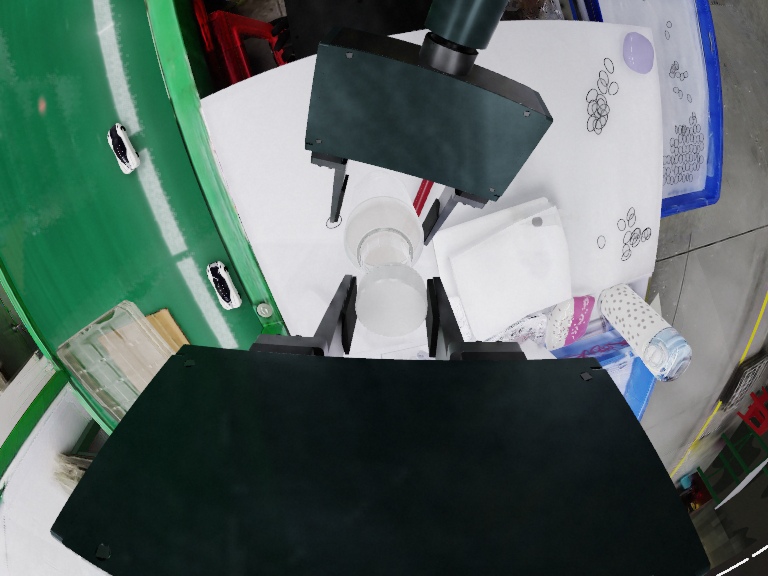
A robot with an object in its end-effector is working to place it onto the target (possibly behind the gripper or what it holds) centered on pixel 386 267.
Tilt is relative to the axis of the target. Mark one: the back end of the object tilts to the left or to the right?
left
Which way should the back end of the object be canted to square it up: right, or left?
It should be canted right.
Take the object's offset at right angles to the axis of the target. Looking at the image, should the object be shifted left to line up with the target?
Yes
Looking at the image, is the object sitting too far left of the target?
No
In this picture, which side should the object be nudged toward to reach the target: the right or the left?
It should be nudged toward the left.
